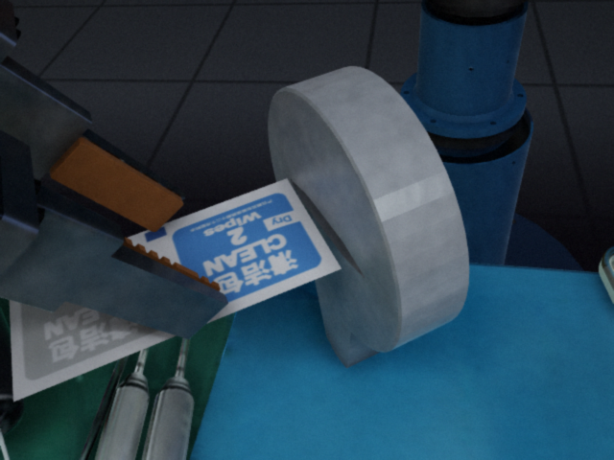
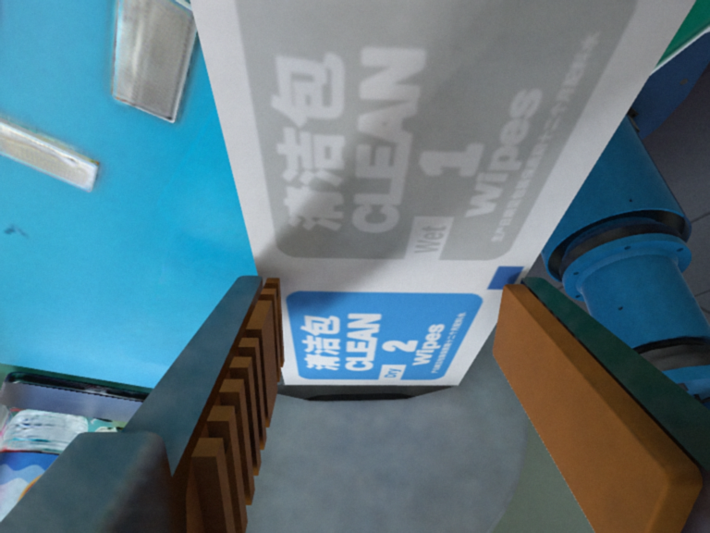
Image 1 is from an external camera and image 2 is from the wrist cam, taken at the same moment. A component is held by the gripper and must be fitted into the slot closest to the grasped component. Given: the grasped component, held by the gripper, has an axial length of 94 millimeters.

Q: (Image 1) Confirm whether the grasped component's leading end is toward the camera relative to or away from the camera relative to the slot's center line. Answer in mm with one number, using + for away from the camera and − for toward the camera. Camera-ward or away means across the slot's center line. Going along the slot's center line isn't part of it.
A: 2.4

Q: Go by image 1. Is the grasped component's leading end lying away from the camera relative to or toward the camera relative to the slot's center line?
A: Away

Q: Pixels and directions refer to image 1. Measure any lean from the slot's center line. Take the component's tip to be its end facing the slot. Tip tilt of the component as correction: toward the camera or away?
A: As correction, the tip should be tilted 5° away from the camera.

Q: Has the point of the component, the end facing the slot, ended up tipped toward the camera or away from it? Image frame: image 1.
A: Toward the camera

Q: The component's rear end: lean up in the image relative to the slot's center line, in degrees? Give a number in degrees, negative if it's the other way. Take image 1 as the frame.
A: 1

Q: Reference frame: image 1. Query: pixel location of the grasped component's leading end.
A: (312, 219)

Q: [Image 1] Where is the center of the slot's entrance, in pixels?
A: (324, 224)

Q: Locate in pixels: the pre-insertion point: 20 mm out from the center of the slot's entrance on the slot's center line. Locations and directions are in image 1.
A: (265, 248)

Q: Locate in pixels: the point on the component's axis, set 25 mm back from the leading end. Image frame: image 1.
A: (237, 248)

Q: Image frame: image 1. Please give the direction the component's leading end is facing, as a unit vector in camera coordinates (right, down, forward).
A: [0.92, -0.36, 0.17]

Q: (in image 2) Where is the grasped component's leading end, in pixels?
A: (372, 384)

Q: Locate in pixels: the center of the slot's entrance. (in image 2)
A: (358, 387)

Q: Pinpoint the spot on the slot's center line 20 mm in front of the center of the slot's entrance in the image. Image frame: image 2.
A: (355, 358)

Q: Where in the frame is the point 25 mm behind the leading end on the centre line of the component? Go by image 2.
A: (380, 338)

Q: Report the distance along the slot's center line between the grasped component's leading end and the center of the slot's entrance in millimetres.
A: 2.5 mm

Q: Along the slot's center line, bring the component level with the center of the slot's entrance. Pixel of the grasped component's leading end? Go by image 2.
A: (372, 387)

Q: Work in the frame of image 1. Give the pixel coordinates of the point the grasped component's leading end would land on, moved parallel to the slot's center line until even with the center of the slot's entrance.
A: (318, 217)

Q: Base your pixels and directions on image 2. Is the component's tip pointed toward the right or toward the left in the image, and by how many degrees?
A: Toward the left, 4°
